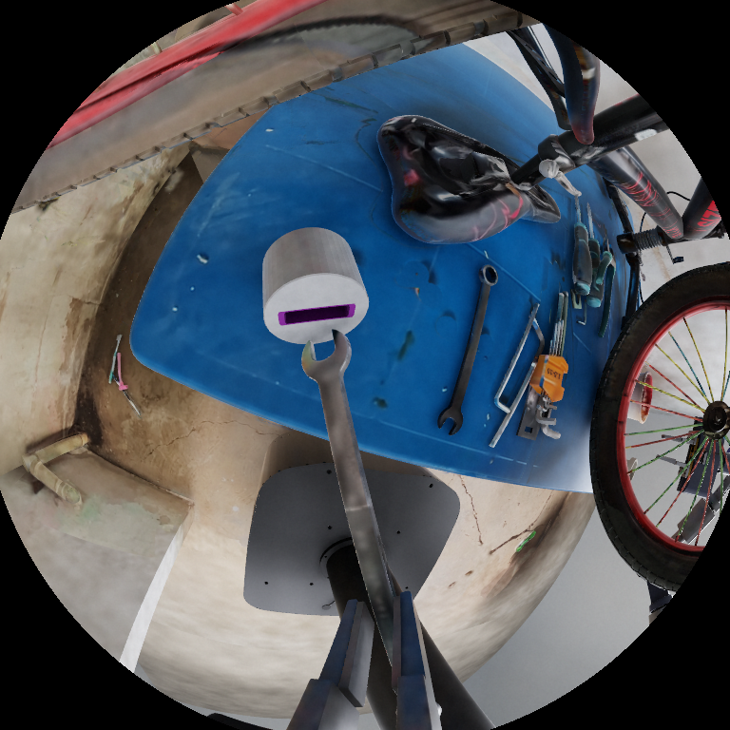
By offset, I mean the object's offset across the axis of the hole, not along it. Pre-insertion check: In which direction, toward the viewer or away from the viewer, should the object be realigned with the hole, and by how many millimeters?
Toward the viewer, 16.6 mm
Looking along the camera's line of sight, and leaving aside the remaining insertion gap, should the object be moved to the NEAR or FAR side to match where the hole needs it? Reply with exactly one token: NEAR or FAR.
NEAR
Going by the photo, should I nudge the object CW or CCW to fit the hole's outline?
Nudge it 33° CW.
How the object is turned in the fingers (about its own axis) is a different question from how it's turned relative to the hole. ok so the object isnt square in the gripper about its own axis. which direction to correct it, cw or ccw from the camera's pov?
cw
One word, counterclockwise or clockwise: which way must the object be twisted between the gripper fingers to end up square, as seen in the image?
clockwise
